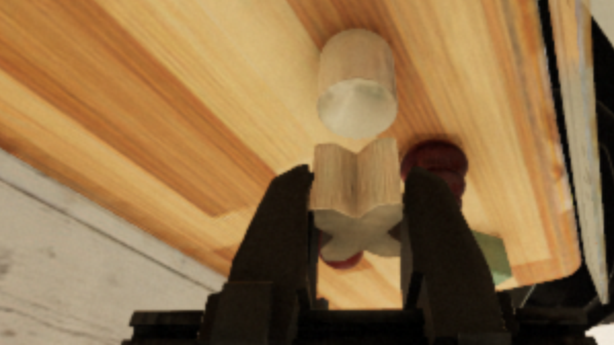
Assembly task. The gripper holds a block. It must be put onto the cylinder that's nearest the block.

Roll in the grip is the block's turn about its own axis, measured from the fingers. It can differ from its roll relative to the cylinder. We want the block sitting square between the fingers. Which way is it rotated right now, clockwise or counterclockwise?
Right now it's rotated counterclockwise, by 7°.
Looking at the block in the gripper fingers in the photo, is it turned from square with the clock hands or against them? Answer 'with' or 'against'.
against
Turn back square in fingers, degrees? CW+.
+7°
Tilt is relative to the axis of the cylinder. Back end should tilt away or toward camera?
away
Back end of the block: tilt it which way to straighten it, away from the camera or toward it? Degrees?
Away from the camera, 3°
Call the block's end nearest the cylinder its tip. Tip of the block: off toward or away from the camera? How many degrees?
Away, 3°
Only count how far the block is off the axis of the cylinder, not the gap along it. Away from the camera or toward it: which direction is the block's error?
Toward the camera.
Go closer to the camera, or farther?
Farther.
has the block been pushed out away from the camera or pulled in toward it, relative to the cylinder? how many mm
pulled in toward the camera, 1.6 mm
